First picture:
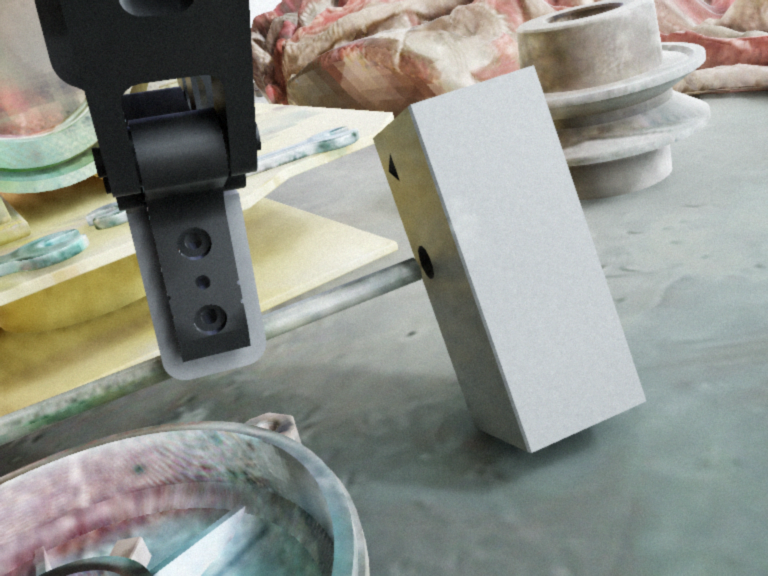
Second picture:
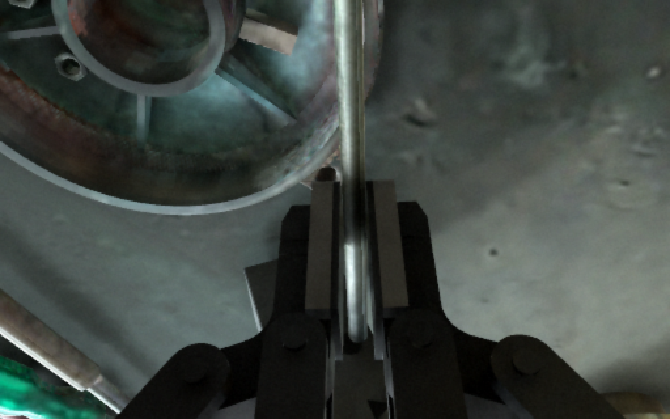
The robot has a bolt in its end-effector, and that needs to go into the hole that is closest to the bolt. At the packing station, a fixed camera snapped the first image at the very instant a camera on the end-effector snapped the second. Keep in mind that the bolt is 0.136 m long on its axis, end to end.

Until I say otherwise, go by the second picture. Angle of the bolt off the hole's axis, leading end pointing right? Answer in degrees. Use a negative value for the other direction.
0
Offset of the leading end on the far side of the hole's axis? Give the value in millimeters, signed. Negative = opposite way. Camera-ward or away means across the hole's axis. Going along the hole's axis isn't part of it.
+2
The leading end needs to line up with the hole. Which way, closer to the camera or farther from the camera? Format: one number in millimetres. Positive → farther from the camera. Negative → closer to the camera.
-2
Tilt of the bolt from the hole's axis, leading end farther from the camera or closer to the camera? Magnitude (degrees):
closer, 1°
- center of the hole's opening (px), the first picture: [425, 262]
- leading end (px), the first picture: [416, 268]
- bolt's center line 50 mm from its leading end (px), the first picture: [216, 346]
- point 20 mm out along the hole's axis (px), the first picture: [347, 291]
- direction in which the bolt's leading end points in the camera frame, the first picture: [0.91, -0.36, 0.21]
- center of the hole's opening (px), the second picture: [350, 343]
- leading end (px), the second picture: [358, 335]
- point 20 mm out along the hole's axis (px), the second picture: [347, 301]
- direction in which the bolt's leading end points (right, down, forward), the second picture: [0.05, 0.76, 0.64]
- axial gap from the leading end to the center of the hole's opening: 2 mm
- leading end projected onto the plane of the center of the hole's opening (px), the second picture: [358, 338]
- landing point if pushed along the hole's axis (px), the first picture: [423, 266]
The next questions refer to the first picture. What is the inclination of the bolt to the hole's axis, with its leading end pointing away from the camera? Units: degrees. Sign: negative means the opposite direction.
-1
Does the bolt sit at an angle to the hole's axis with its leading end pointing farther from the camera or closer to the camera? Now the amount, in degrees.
closer, 1°
